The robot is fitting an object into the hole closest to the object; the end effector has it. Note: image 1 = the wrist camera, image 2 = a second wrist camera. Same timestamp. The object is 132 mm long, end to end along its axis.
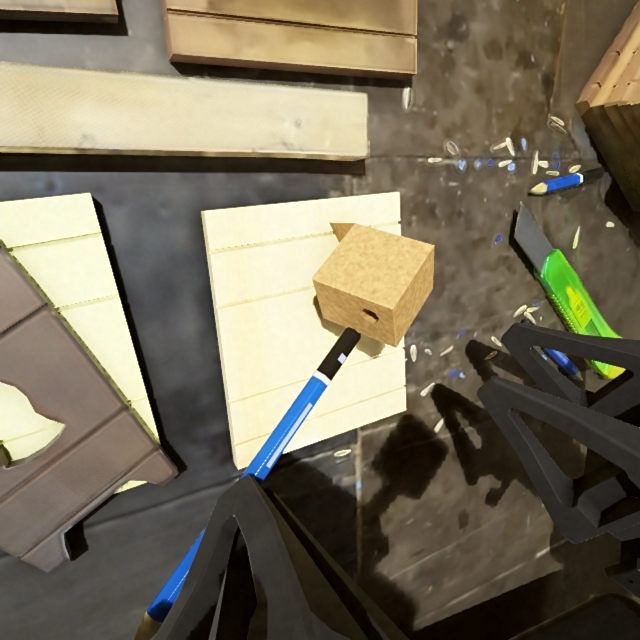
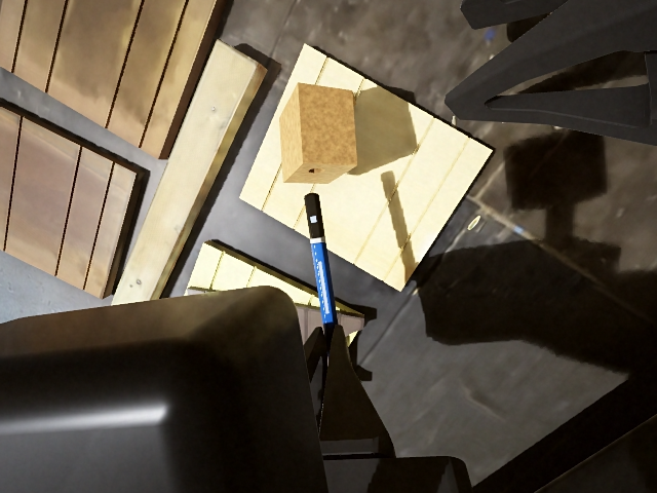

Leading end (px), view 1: (354, 330)
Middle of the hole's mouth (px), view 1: (369, 315)
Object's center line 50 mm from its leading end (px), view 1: (282, 434)
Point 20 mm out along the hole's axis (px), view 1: (345, 351)
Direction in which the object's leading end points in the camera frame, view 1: [0.56, -0.77, 0.31]
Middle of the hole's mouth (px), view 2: (316, 170)
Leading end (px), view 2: (310, 193)
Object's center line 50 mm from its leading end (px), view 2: (325, 288)
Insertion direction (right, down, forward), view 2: [-0.06, -1.00, 0.03]
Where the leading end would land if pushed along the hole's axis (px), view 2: (309, 170)
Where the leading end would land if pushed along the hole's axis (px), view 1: (368, 310)

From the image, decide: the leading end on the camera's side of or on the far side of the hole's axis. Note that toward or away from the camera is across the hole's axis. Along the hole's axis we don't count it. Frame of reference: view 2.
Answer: Camera's side

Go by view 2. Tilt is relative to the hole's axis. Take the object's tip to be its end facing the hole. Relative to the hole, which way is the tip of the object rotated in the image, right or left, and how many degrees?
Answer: Left, 5 degrees

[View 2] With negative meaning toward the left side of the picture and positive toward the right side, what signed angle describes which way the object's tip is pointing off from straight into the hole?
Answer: -5°

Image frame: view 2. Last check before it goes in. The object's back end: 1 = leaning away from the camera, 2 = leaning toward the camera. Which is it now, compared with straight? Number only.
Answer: 1

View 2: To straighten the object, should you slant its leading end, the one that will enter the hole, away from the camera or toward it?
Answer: away

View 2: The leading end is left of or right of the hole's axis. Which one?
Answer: Left

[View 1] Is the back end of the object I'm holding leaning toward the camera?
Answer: No.
